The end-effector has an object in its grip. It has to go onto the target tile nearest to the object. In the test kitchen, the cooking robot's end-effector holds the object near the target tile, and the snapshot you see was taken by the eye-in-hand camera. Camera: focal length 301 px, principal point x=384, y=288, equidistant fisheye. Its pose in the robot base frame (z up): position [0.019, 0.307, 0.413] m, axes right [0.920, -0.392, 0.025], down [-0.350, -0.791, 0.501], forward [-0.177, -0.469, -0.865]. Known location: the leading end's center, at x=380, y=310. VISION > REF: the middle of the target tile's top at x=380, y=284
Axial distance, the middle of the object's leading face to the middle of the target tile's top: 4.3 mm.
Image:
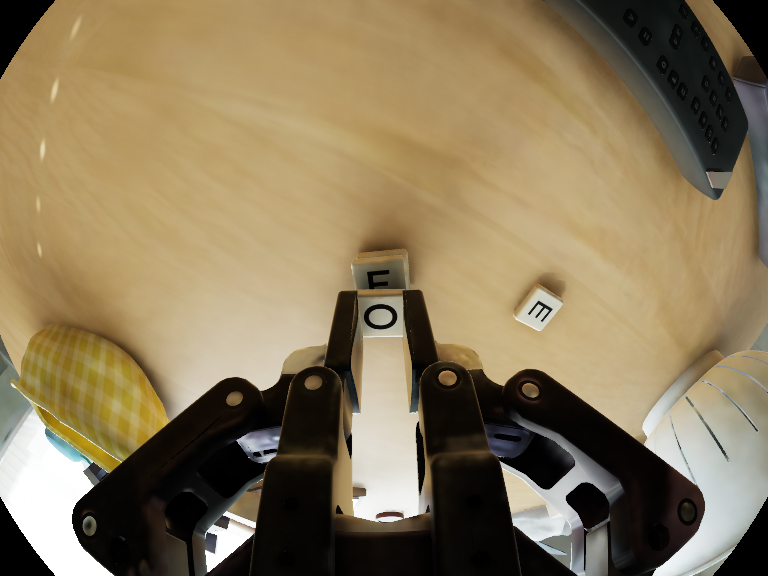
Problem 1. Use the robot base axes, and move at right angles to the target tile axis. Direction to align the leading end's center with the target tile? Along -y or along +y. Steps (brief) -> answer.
Move right ≈ 0.0 mm, along [0.93, -0.38, 0.00]
Move to the far side ≈ -8.5 mm, along [-0.38, -0.93, 0.00]
y: 0.0 × -0.38 + -8.5 × -0.93 = 7.9 mm
Answer: +y
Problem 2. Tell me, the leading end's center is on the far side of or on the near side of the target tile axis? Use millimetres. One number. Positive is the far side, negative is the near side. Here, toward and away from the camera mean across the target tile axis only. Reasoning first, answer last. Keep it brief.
Leading end at x=380, y=310, target tile at x=380, y=284
Gap along the axis ≈ 4.3 mm
Pushed straight on, it lands at x=380, y=304
Its miss has a component of 19.8 px to the far side
Scale that way ≈ 2.33 px/mm
Offset = 19.8 / 2.33 = 8.5 mm
Answer: +8.5
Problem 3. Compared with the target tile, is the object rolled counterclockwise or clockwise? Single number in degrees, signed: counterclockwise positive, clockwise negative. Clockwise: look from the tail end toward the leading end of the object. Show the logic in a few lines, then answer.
Across its leading end, its midline runs from x=354, y=311 to x=406, y=310
Matched to the target tile, that would run from x=355, y=313 to x=406, y=308
So it's rolled about 5° clockwise
Answer: -5
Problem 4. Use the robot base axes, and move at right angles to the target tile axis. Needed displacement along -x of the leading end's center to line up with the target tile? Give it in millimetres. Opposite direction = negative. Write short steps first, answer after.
Move right ≈ 0.0 mm, along [0.93, -0.38, 0.00]
Move to the far side ≈ -8.5 mm, along [-0.38, -0.93, 0.00]
x: 0.0 × 0.93 + -8.5 × -0.38 = 3.2 mm
Answer: -3.2
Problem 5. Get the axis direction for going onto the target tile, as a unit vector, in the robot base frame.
[0.00, 0.00, -1.00]
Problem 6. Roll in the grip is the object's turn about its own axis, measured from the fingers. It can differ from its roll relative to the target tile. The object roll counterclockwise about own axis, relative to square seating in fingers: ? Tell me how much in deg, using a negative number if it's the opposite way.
-1
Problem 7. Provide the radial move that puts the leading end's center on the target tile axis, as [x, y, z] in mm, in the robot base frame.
[3.2, 7.8, 0.0]
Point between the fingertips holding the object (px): x=380, y=312
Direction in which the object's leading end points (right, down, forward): [-0.02, -0.49, 0.87]
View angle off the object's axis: 33°
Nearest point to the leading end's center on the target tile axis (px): x=380, y=290
